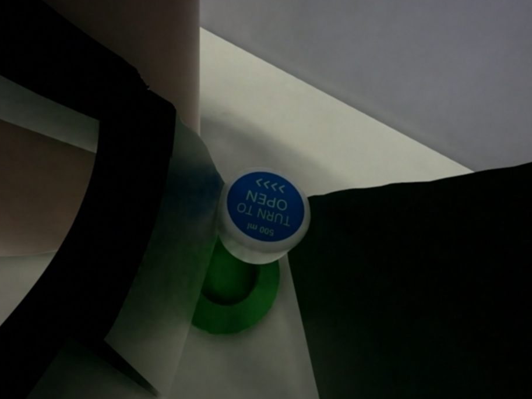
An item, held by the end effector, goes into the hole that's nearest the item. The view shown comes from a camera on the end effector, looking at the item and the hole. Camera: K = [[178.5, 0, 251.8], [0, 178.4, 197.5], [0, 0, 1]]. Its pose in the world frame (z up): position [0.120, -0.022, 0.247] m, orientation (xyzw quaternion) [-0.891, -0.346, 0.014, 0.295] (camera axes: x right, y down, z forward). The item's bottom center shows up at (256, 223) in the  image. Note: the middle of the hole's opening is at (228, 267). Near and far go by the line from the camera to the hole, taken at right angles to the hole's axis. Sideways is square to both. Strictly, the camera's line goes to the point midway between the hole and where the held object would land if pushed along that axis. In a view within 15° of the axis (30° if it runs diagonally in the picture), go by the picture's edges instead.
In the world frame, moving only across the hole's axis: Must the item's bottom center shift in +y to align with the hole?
No
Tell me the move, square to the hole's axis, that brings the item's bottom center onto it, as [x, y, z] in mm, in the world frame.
[0.4, -13.0, 0.0]
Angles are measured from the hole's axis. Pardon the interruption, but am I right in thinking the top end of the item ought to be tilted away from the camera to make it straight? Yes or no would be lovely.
Yes
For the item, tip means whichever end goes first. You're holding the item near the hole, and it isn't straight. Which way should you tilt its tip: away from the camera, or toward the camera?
toward
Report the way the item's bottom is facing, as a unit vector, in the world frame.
[-0.01, 0.04, -1.00]
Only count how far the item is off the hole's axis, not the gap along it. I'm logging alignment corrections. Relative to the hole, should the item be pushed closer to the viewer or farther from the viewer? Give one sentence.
It should be pushed closer to the viewer.
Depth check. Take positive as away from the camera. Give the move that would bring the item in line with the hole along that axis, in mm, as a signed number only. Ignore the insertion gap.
-12.4
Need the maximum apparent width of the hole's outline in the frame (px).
69 px
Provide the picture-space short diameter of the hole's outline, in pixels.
65 px
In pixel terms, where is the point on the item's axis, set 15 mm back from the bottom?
(265, 205)
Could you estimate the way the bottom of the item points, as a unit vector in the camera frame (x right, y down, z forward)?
[-0.16, 0.50, 0.85]
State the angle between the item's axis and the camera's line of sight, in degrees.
24.8 degrees
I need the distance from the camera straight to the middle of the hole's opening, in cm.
9.6 cm
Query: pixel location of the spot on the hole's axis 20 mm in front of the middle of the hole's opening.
(232, 257)
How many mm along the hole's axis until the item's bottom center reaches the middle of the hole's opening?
Hard to tell when looking along the axis: about 25 to 36 mm. A look from the side would help.
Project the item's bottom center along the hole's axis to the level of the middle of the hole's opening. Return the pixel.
(245, 248)
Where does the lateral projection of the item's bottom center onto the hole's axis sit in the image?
(234, 248)
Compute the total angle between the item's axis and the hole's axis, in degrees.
2.7 degrees
